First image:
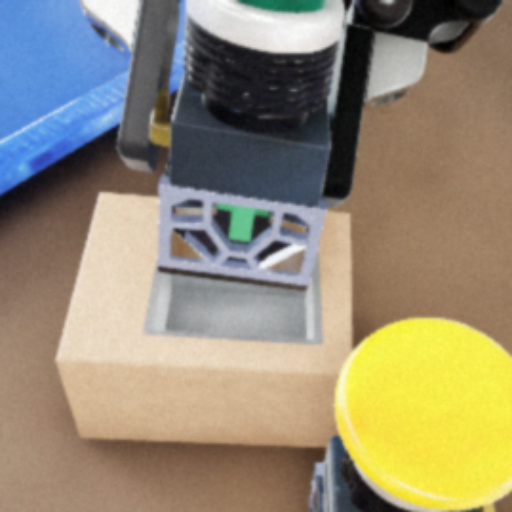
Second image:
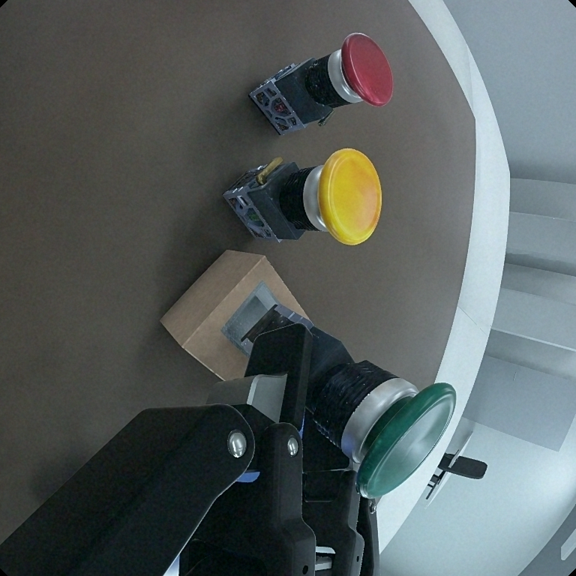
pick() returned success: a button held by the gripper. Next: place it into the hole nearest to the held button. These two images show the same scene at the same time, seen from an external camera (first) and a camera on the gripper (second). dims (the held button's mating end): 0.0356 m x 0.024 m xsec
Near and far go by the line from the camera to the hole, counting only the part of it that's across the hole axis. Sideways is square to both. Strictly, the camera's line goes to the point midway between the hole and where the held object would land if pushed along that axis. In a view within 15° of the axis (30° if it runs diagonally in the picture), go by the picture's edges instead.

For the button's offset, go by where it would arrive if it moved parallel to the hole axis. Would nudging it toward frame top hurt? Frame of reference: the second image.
No
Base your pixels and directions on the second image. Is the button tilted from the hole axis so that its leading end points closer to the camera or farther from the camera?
farther
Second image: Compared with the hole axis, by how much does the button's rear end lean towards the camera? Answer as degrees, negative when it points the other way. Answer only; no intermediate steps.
+6
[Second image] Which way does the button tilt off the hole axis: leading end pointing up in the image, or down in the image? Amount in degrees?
up, 7 degrees
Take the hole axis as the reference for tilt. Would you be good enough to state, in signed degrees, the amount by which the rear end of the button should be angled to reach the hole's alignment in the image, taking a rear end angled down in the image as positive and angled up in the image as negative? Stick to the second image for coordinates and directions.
-7°
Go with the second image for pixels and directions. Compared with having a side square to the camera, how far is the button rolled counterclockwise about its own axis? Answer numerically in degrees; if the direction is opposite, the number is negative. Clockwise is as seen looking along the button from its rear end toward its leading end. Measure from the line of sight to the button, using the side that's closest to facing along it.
-6
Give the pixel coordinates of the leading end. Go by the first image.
(237, 253)
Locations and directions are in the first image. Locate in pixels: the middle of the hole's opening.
(238, 290)
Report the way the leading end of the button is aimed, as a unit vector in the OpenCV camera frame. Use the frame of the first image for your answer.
[-0.22, 0.70, 0.67]
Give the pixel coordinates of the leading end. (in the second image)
(278, 344)
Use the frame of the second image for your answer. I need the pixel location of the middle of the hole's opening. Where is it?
(265, 332)
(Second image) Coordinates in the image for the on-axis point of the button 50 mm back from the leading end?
(351, 403)
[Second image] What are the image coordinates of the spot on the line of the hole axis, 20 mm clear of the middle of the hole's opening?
(292, 345)
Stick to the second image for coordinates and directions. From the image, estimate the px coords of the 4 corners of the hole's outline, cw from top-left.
(262, 285), (300, 333), (269, 373), (223, 329)
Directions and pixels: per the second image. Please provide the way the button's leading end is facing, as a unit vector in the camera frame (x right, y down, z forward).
[-0.50, -0.23, 0.83]
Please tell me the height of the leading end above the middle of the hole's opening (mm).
12.0 mm
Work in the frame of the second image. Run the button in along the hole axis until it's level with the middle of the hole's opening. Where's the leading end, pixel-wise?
(263, 336)
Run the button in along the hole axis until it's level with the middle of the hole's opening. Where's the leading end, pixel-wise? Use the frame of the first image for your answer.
(236, 283)
